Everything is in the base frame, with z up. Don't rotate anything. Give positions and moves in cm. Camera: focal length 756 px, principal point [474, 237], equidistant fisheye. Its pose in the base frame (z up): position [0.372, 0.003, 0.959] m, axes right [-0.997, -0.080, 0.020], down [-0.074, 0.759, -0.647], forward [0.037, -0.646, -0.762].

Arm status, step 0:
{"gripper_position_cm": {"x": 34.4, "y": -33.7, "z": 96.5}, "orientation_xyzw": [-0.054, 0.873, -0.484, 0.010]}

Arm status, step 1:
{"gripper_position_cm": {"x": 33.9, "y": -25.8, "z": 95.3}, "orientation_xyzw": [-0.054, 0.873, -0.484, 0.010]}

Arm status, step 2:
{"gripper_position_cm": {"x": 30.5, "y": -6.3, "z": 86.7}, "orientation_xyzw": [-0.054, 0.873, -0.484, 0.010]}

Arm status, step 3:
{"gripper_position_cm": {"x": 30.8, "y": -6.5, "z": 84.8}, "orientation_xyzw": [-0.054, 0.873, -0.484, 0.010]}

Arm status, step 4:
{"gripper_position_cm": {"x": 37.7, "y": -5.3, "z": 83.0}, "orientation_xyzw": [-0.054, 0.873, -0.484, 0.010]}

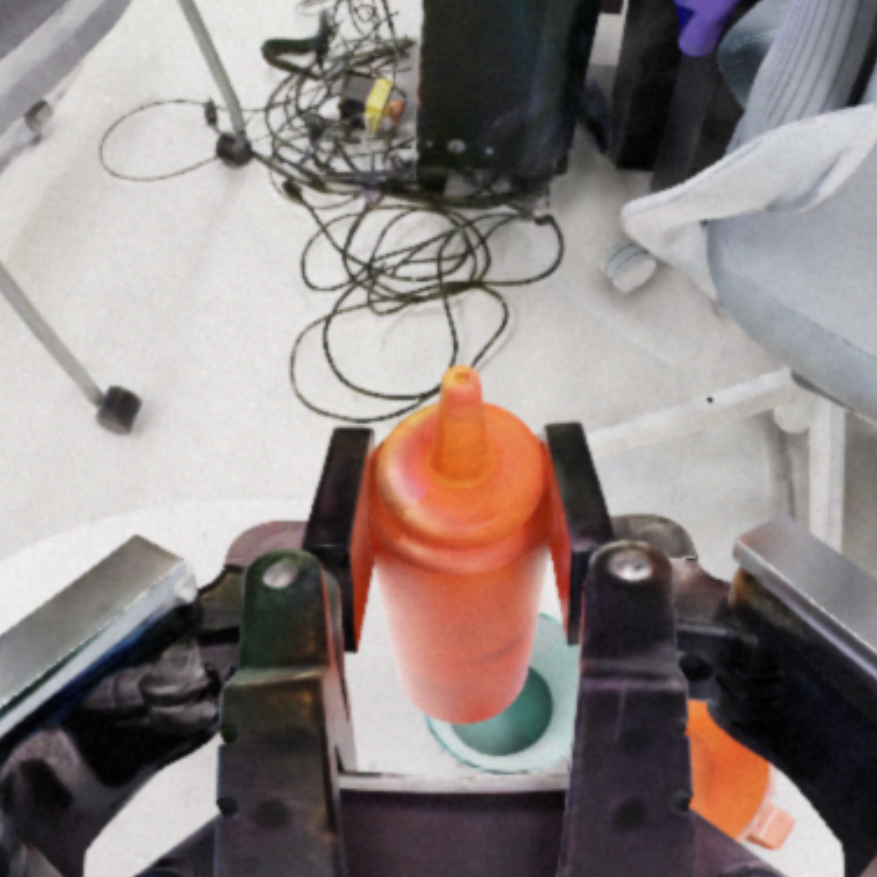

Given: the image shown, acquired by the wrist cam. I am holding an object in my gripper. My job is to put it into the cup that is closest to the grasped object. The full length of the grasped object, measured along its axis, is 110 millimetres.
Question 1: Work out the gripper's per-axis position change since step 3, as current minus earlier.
{"x": 6.9, "y": 1.2, "z": -1.8}
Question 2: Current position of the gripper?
{"x": 37.7, "y": -5.3, "z": 83.0}
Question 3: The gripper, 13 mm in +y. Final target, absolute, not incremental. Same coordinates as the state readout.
{"x": 37.7, "y": -4.0, "z": 83.0}
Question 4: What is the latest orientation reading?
[-0.054, 0.873, -0.484, 0.010]
